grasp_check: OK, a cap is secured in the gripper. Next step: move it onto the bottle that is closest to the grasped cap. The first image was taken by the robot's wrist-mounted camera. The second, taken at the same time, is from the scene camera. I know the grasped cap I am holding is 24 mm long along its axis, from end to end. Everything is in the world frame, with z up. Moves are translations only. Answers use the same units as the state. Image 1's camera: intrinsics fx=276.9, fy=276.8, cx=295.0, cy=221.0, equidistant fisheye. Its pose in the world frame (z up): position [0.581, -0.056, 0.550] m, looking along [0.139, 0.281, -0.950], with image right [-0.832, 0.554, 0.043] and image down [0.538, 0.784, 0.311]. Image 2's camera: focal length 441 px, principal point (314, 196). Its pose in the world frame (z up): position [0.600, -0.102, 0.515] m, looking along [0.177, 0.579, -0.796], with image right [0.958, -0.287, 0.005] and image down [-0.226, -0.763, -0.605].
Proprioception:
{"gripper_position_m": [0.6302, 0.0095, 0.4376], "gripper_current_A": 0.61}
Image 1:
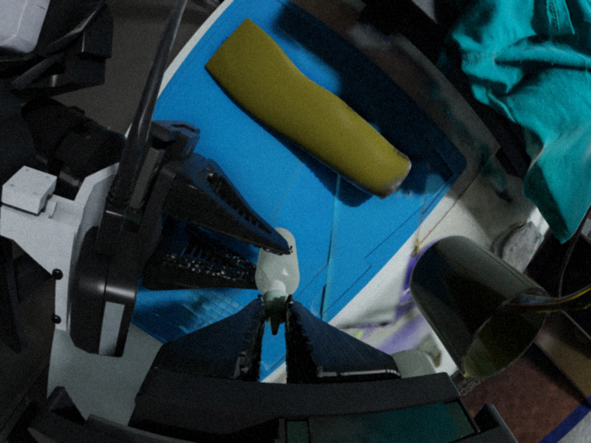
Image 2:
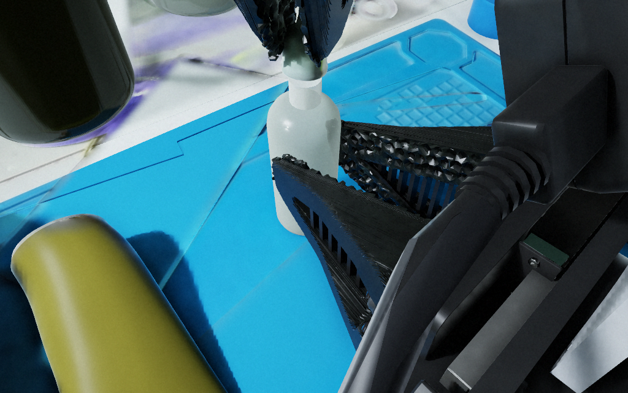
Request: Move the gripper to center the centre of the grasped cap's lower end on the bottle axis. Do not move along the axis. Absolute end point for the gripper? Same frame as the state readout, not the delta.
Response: [0.6304, 0.0094, 0.4376]
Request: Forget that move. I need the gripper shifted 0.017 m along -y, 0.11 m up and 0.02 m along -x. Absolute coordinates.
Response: [0.6102, -0.0075, 0.5476]
